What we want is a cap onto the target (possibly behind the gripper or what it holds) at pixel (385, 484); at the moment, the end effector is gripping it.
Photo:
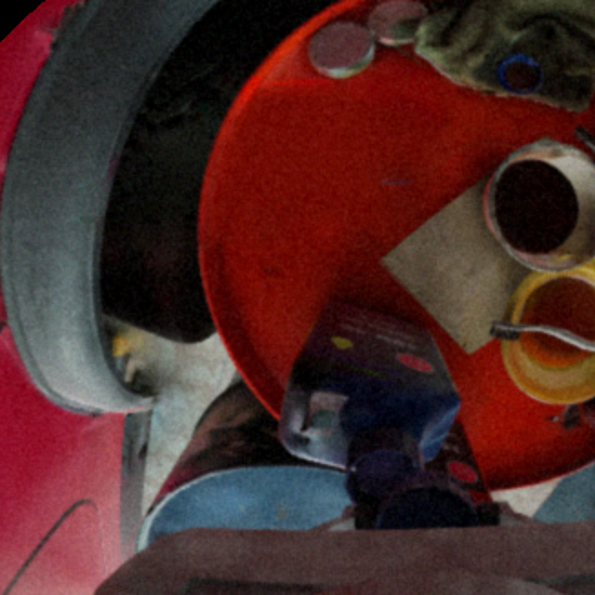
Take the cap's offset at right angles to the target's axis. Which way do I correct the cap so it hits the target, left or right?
left
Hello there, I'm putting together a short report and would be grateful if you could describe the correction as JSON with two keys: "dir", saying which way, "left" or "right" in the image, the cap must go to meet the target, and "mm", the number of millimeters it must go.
{"dir": "left", "mm": 18}
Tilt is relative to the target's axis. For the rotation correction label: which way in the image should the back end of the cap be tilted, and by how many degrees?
Right, 4°
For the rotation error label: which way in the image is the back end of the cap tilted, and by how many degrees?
Left, 4°
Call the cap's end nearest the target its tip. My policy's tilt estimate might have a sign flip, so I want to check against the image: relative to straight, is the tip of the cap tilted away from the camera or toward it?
The tip is tilted away from the camera.
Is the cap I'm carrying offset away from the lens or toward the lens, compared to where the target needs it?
It's offset away from the lens.
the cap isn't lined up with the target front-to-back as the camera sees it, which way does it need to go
forward, toward the camera
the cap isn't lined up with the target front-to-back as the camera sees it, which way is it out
back, away from the camera
